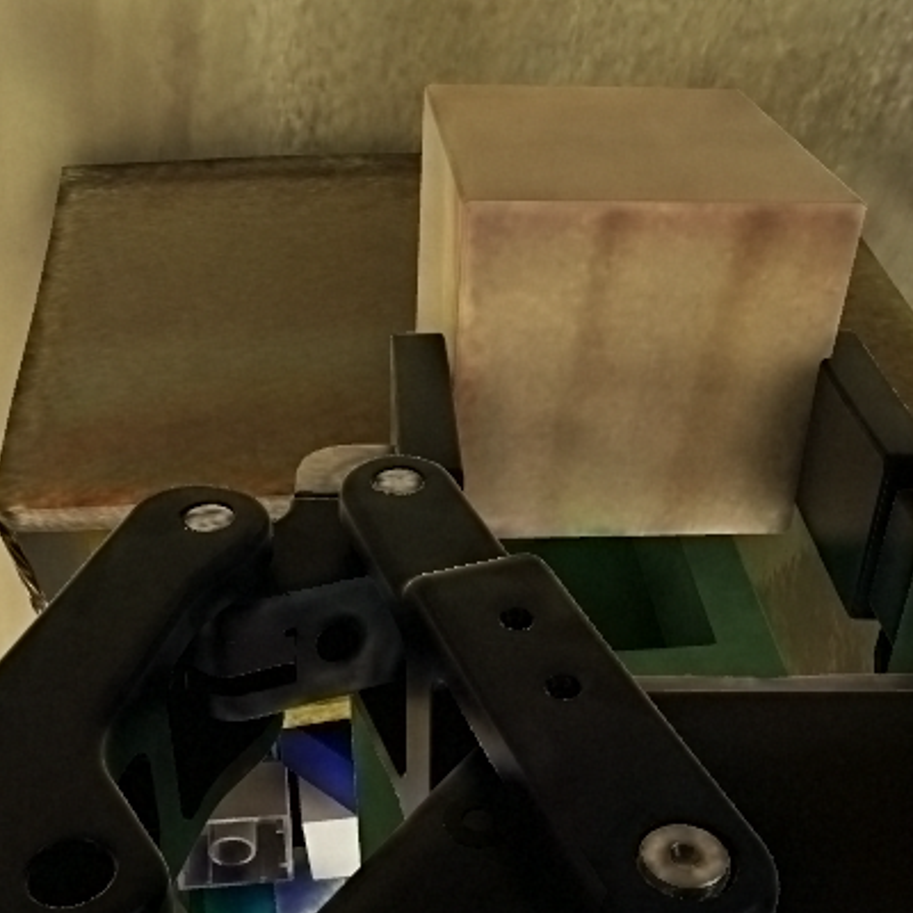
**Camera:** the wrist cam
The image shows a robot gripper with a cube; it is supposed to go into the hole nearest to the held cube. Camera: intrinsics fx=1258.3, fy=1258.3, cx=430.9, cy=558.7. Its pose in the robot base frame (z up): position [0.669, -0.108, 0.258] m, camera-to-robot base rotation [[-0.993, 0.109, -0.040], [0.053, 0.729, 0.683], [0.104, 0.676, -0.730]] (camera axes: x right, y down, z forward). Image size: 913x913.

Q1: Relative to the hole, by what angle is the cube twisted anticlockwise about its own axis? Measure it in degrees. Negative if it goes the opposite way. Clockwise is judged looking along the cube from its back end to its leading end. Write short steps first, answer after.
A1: Across its leading end, its midline runs from (427, 446) to (736, 442)
Matched to the hole, that would run from (428, 446) to (736, 442)
So it's rolled about 0°
So: 0
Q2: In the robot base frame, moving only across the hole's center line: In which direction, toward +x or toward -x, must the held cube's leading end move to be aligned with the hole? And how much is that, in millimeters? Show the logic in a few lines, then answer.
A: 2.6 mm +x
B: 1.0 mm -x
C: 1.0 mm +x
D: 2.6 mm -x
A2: Move to the right ≈ -5.4 mm, along [-0.97, 0.06, 0.24]
Move away from the viewer ≈ 10.9 mm, along [-0.24, 0.01, -0.97]
x: -5.4 × -0.97 + 10.9 × -0.24 = 2.6 mm
So: A
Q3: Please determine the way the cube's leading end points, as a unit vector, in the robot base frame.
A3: [0.11, 0.98, 0.14]
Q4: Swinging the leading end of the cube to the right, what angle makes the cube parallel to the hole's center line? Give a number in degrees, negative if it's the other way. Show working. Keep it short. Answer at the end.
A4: Leading end at (584, 444)
30 mm back along its center line: (607, 254)
If it were straight, that would be at (603, 268)
The difference has a component of 2.7 px to the right
At about 7.36 px/mm, that's 2.7 / 7.36 = 0.4 mm
Its back end leans asin(0.4 / 30) = 1° that way, so its leading end points to the left
So: 1
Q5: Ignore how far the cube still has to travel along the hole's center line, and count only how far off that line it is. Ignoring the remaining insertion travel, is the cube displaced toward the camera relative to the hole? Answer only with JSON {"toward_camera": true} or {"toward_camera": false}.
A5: {"toward_camera": true}
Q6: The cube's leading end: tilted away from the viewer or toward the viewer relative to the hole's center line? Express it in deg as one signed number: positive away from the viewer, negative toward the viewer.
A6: -9
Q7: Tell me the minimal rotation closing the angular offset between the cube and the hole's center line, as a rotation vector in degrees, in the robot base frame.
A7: [-8, 0, 3]
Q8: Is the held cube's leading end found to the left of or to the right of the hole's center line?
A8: Right
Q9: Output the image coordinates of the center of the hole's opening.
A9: (541, 544)
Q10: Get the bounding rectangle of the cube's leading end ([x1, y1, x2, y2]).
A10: [414, 368, 791, 541]
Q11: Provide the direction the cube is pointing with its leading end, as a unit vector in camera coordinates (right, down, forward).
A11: [-0.04, 0.83, 0.56]
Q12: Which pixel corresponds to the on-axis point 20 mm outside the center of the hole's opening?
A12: (549, 453)
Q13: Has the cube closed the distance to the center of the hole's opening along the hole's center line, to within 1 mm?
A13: No
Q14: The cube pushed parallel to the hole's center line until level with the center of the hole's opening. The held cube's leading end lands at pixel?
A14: (568, 589)
